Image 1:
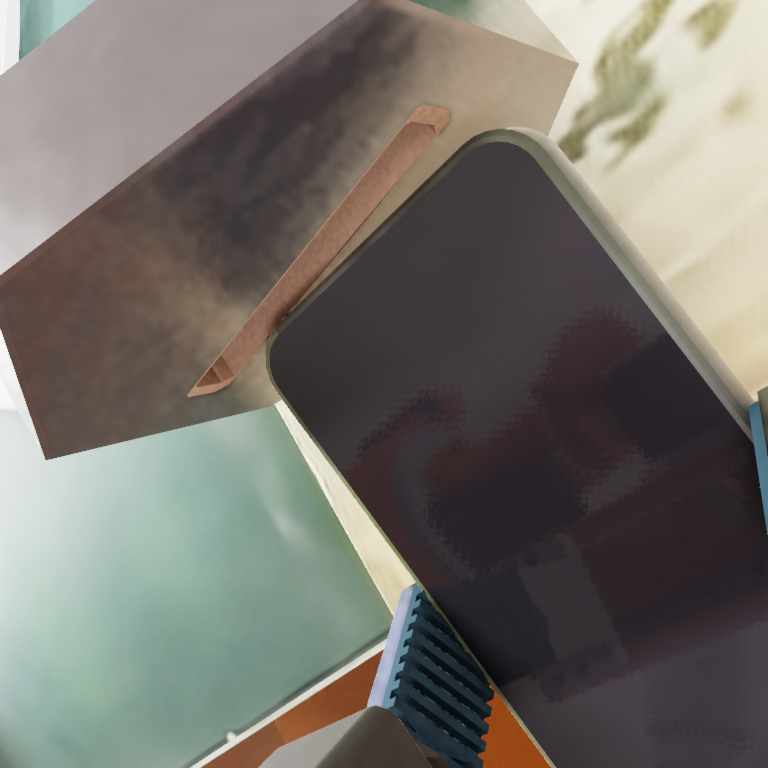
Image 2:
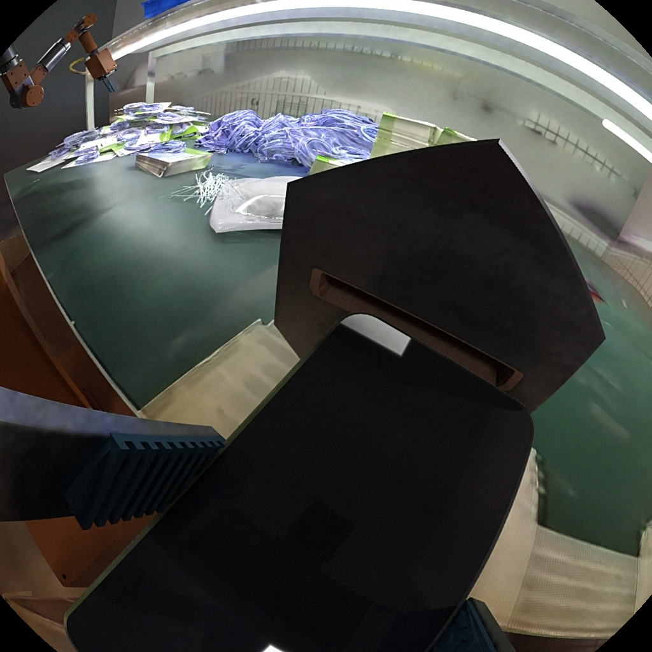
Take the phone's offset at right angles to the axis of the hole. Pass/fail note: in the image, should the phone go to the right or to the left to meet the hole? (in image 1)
To the left
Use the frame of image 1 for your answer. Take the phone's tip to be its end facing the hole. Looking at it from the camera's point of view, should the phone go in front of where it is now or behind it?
behind
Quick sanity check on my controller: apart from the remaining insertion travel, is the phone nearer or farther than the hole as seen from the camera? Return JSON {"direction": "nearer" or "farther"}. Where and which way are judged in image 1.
{"direction": "nearer"}
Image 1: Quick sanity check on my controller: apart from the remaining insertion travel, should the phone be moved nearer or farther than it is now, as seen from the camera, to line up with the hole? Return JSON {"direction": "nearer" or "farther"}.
{"direction": "farther"}
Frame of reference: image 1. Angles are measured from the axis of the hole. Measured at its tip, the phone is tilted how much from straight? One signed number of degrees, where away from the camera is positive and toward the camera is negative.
-12°
